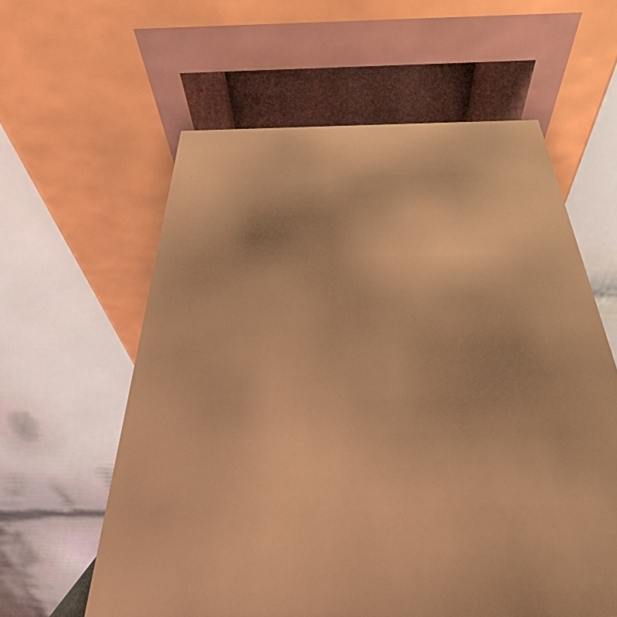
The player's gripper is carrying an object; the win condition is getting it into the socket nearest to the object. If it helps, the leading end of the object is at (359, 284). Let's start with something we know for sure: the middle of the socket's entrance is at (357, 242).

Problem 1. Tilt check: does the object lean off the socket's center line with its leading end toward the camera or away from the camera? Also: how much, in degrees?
1° toward

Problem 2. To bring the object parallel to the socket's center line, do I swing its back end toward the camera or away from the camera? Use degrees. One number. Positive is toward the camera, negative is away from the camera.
1

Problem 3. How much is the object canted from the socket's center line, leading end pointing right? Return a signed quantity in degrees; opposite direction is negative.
1

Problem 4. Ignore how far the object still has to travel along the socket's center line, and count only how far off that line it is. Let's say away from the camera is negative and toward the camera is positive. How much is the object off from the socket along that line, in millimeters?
-4 mm

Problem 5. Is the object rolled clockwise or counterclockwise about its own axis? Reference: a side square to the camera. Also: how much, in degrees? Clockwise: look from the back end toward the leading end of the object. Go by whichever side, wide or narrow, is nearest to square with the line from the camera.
1° clockwise

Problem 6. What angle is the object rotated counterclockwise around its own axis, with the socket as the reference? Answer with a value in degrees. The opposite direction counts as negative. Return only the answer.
0

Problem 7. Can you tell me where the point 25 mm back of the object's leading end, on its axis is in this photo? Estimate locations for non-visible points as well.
(365, 412)

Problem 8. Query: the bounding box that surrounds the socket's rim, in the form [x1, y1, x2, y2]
[179, 59, 535, 352]

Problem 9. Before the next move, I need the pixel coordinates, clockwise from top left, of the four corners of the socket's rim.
(179, 73), (535, 59), (464, 344), (251, 352)

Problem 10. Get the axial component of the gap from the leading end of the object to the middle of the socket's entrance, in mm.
6

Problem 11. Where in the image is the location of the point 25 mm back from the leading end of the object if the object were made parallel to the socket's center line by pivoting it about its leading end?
(366, 410)

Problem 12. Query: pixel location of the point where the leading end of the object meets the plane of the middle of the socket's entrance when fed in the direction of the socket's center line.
(357, 256)

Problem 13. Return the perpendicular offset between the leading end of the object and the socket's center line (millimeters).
4
